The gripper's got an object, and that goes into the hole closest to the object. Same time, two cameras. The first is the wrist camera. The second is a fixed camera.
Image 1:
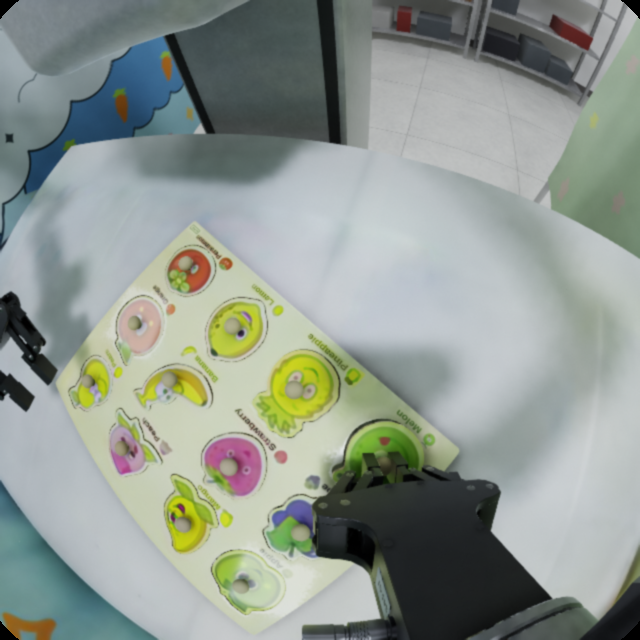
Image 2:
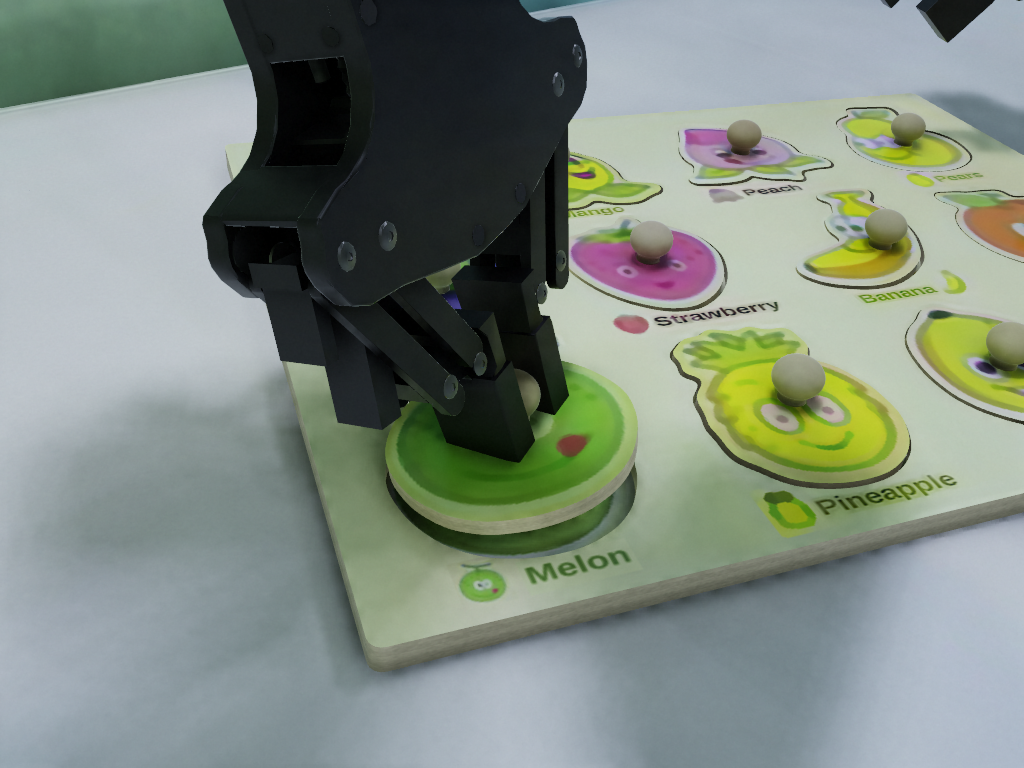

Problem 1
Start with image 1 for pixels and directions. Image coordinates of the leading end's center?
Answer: (378,467)
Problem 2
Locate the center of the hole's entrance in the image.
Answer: (377,464)
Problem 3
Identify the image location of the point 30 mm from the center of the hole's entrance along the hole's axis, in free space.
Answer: (382,472)
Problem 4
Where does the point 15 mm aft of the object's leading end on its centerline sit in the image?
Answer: (383,474)
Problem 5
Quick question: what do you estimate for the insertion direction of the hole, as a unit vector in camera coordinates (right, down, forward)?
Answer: [0.08, 0.32, 0.95]
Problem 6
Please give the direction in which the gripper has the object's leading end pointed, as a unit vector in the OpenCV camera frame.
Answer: [-0.03, 0.19, 0.98]
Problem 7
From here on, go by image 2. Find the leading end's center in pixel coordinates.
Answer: (501,427)
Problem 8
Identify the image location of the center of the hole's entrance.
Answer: (502,451)
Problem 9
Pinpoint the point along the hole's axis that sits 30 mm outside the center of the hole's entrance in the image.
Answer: (511,342)
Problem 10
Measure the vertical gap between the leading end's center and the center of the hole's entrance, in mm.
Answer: 6.6 mm
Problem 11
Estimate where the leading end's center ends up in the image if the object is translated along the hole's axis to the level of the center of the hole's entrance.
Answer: (499,450)
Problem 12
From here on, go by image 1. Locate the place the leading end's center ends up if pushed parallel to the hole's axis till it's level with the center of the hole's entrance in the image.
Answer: (377,465)
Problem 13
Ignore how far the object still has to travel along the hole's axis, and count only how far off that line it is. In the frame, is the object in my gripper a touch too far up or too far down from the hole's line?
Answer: down
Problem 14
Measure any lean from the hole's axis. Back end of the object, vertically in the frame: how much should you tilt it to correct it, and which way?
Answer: 8°, up
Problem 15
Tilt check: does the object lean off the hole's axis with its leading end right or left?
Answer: left
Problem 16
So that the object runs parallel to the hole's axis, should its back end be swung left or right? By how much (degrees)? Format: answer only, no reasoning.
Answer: left, 6°
